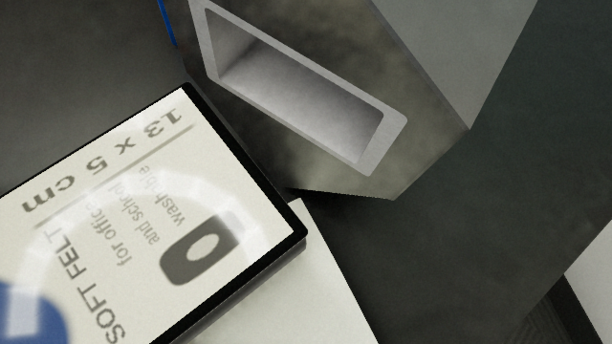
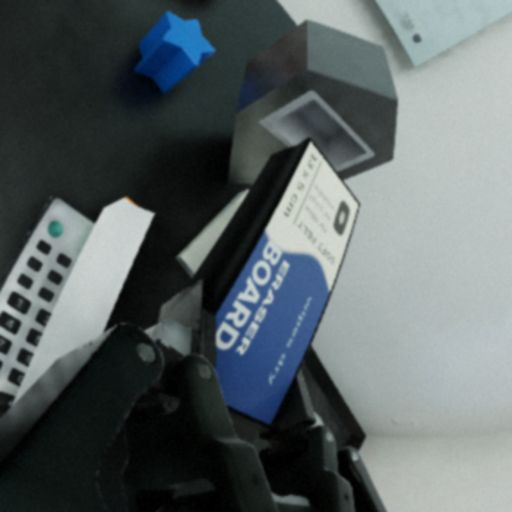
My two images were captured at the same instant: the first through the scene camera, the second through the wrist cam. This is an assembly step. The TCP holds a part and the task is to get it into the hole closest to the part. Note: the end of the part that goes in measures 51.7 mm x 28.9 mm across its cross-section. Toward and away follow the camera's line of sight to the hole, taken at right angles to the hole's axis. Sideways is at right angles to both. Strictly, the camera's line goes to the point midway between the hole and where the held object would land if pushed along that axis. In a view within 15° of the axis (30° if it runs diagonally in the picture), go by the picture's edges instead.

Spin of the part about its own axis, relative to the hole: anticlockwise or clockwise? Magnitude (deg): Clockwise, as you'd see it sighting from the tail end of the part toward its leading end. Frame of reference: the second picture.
1.3° anticlockwise
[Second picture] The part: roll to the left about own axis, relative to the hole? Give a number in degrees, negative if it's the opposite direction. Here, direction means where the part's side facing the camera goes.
1.3
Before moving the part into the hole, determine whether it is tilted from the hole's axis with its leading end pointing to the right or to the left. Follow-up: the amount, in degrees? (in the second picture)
15.4° right
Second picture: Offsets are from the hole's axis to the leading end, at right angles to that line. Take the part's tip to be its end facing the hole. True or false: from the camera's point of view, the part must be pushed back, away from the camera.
False
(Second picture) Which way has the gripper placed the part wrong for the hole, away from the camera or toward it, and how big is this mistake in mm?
Away from the camera, 6.2 mm.
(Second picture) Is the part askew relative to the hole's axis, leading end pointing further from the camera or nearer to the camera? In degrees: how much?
12.4° further
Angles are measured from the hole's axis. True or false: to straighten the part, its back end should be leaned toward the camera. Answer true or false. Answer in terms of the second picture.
false
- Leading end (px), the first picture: (252, 168)
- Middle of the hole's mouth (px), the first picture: (288, 93)
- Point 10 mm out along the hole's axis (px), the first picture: (268, 118)
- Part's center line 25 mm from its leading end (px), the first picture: (176, 222)
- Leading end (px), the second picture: (317, 179)
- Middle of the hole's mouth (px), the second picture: (320, 139)
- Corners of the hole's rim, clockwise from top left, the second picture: (268, 124), (313, 98), (367, 152), (324, 171)
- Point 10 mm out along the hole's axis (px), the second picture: (320, 152)
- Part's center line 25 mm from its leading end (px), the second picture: (302, 211)
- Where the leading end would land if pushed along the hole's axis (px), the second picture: (317, 146)
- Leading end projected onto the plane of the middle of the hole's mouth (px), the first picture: (298, 109)
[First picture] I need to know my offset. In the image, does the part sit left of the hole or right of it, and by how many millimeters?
Right of it, 5.3 mm
